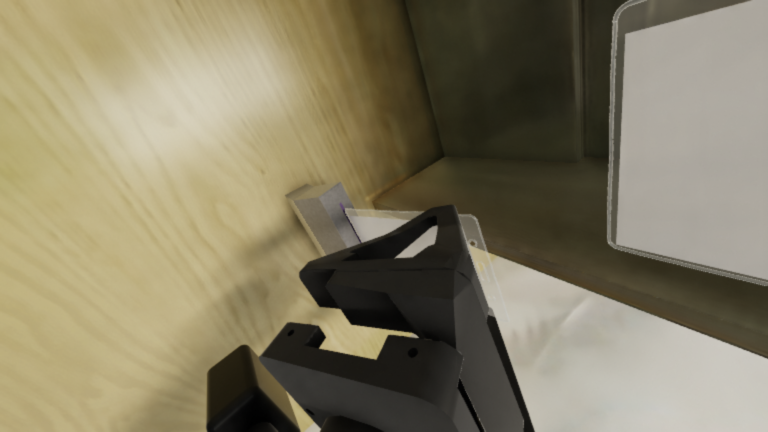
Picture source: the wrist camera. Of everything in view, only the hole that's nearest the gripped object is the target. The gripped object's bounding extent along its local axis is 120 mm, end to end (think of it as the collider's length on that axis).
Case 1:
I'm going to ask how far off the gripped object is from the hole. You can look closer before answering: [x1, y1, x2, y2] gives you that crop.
[310, 100, 600, 390]
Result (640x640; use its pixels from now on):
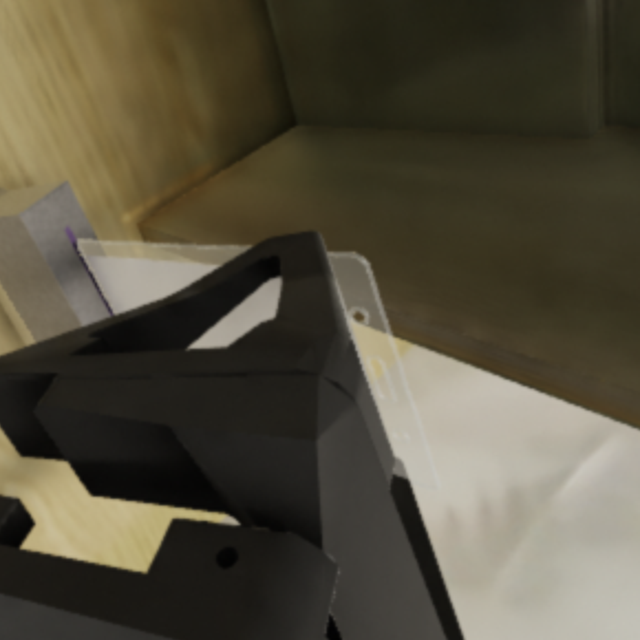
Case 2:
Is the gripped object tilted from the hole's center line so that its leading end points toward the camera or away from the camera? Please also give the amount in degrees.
away, 5.9°
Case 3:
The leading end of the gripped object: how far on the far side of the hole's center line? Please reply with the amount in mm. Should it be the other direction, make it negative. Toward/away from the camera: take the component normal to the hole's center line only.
-3
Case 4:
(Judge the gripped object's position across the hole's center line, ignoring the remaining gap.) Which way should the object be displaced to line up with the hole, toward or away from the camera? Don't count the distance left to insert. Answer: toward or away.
away
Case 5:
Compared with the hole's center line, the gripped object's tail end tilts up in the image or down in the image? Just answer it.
down
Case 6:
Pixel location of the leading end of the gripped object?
(117, 321)
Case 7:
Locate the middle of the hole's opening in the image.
(117, 322)
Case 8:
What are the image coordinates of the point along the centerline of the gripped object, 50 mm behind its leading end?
(205, 339)
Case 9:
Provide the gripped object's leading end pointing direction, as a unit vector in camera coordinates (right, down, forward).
[-0.63, -0.04, 0.77]
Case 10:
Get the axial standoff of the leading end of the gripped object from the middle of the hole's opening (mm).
4 mm
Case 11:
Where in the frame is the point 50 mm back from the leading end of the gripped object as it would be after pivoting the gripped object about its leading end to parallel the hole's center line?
(217, 328)
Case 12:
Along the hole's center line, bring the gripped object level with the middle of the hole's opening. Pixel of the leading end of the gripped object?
(111, 320)
